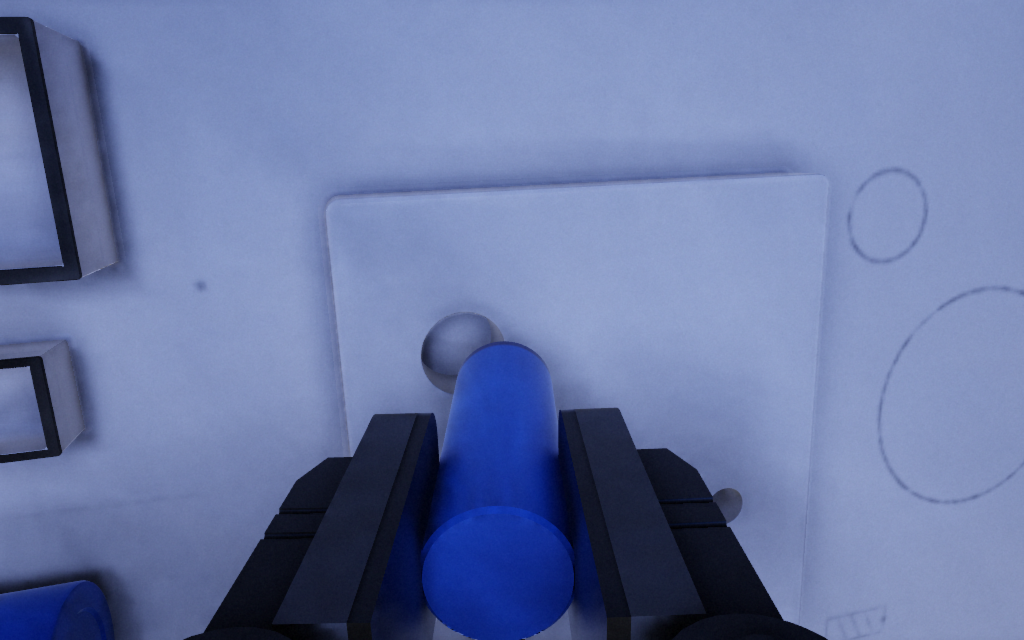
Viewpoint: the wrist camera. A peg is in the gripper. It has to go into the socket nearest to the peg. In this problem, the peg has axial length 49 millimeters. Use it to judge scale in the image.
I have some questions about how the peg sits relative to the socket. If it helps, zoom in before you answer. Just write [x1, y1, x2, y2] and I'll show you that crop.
[300, 180, 760, 640]
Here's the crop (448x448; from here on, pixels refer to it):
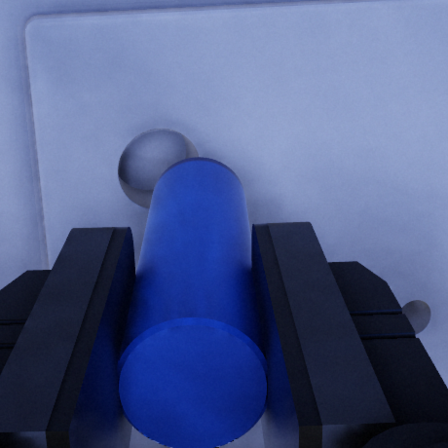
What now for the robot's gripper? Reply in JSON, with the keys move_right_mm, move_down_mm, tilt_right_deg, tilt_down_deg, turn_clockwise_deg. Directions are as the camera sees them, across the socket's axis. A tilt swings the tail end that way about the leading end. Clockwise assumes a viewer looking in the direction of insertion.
{"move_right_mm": -2.9, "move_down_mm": 0.3, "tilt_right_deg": 14, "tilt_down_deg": -4, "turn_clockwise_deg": 0}
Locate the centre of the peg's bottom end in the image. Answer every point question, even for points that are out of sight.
(198,200)
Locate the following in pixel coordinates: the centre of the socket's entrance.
(160,169)
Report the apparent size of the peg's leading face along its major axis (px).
93
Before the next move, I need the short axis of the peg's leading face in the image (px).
86
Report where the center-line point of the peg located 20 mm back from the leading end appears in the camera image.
(197,254)
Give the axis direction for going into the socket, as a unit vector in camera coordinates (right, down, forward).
[-0.24, -0.22, 0.94]
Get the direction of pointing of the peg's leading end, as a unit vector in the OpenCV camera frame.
[0.00, -0.29, 0.96]
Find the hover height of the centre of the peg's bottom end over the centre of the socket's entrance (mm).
21.4
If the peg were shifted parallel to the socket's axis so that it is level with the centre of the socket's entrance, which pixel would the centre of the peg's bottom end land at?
(174,167)
